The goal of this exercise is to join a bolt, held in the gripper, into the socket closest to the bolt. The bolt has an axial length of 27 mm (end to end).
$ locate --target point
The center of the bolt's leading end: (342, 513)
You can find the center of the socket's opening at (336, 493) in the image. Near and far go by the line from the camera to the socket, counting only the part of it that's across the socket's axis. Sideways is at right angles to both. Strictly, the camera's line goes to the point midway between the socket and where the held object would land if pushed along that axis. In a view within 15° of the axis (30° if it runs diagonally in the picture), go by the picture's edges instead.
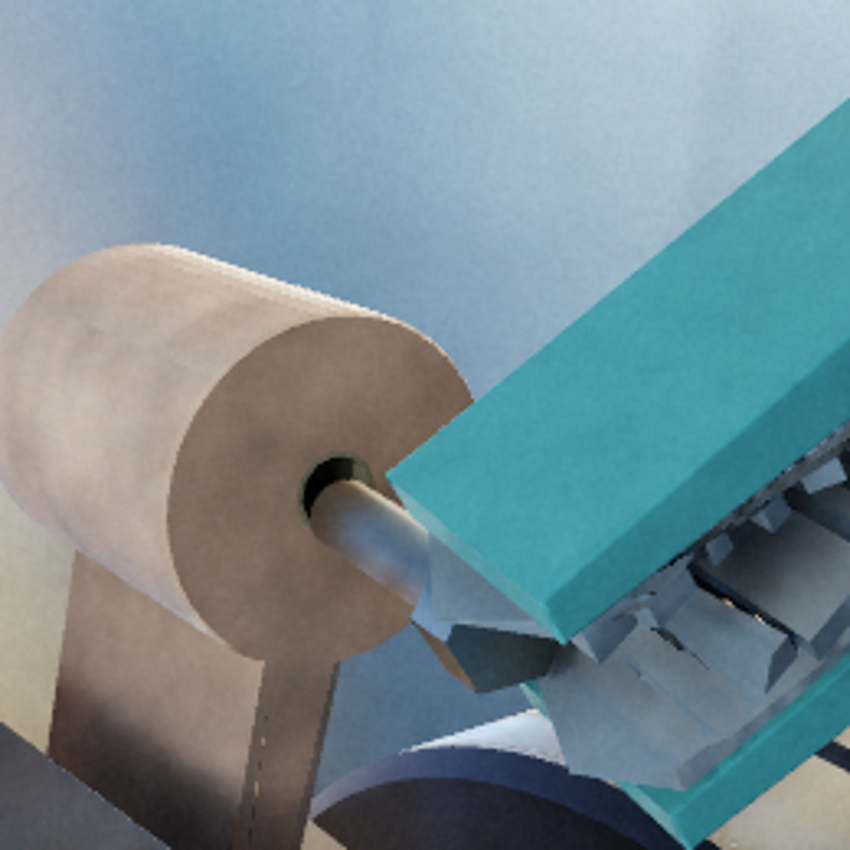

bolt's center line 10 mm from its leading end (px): (400, 551)
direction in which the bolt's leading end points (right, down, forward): [-0.60, -0.27, 0.75]
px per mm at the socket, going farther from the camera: 9.7

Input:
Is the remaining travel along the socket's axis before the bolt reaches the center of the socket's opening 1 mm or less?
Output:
no
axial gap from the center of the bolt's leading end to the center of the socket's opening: 5.8 mm
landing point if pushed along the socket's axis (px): (307, 496)

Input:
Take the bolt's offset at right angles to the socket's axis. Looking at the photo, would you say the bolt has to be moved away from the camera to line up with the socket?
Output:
Yes

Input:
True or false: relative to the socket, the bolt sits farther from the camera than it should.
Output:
False

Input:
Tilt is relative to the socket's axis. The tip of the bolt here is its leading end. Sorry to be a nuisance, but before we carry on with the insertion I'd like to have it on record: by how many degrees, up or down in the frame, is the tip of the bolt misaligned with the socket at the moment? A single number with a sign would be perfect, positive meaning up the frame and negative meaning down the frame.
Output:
+4°

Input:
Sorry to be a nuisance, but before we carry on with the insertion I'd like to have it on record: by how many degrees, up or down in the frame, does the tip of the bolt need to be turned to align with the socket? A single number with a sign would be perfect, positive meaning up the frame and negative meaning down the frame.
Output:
-4°

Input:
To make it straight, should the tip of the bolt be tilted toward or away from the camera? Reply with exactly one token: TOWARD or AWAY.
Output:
TOWARD

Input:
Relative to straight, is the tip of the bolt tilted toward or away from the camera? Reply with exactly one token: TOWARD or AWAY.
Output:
AWAY

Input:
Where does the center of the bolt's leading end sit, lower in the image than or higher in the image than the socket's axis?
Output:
lower
